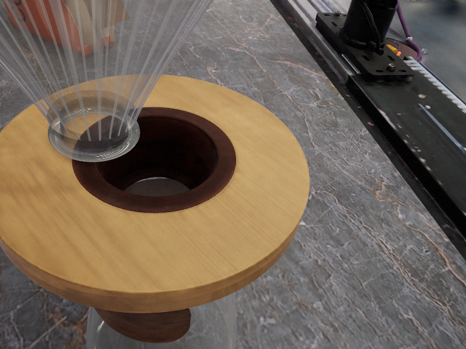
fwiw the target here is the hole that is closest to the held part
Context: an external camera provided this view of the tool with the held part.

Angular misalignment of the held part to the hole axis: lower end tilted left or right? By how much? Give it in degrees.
Left, 2 degrees

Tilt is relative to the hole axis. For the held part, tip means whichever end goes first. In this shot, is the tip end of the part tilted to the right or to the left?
It's tilted to the left.

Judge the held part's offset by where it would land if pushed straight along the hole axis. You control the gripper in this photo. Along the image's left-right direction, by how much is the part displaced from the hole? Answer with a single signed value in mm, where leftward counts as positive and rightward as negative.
+22.5 mm

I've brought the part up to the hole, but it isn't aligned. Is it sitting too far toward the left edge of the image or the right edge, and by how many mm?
The left edge, 22.5 mm

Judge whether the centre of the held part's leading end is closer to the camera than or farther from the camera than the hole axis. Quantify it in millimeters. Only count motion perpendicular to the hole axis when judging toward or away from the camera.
Farther, 11.4 mm

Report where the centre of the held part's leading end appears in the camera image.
[95, 134]

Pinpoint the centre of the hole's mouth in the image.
[157, 152]

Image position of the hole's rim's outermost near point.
[163, 195]

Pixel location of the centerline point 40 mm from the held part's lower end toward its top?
[86, 36]

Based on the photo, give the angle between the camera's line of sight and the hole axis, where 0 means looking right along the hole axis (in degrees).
50 degrees

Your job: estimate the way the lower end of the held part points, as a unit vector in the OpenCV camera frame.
[-0.16, 0.71, 0.68]

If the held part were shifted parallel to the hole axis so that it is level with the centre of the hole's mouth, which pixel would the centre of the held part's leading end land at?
[96, 136]

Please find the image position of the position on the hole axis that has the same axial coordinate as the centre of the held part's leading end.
[157, 149]
